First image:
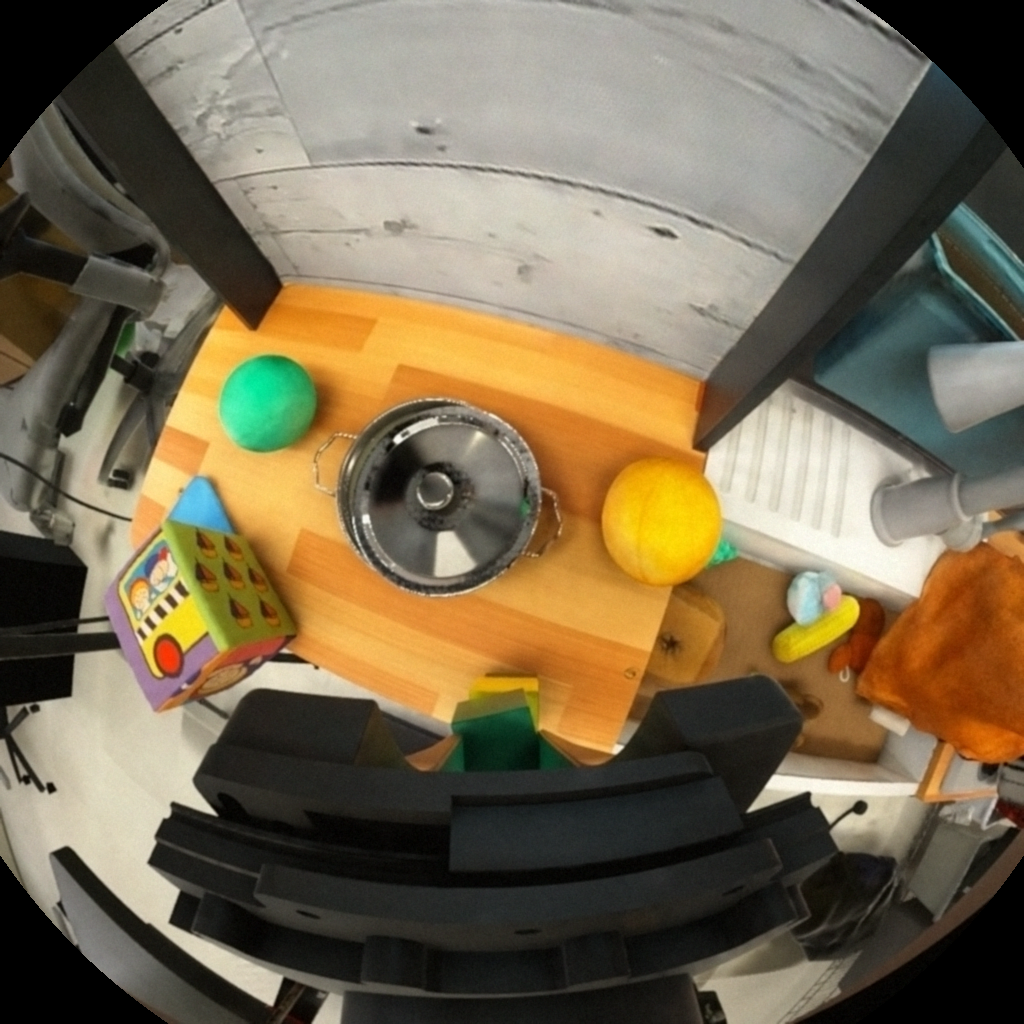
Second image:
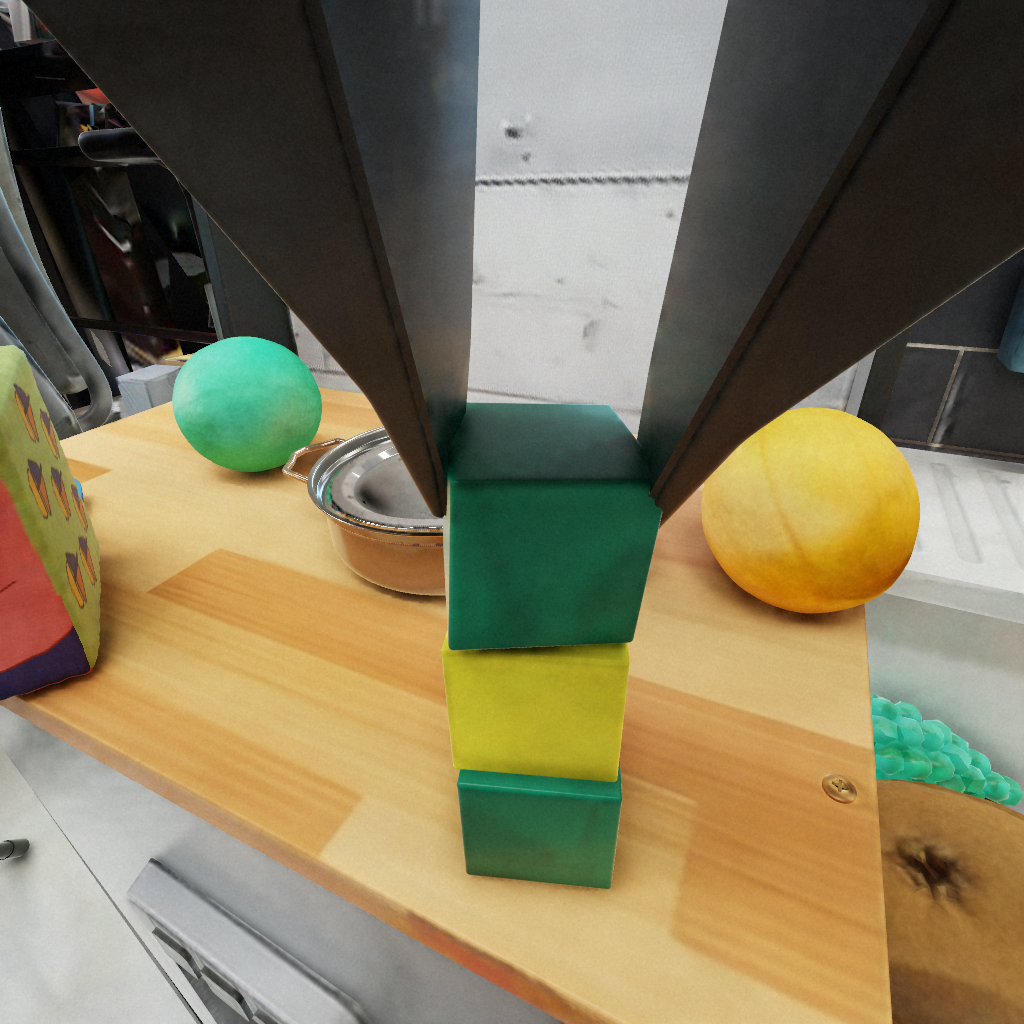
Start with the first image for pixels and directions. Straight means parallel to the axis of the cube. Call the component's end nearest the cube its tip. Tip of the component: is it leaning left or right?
Left.
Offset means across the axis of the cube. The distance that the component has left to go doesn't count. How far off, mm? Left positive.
1.8 mm
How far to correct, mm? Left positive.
-1.8 mm
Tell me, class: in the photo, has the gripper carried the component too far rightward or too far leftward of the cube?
It has carried it too far leftward.
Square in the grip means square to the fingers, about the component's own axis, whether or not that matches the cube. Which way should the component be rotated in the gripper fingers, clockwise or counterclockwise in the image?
Clockwise
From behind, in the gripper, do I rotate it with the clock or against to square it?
with
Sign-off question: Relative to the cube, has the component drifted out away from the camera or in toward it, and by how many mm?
Out away from the camera, 0.7 mm
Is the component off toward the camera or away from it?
away
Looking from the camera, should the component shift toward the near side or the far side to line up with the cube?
Near side
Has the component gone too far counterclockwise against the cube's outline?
Yes
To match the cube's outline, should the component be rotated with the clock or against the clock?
with
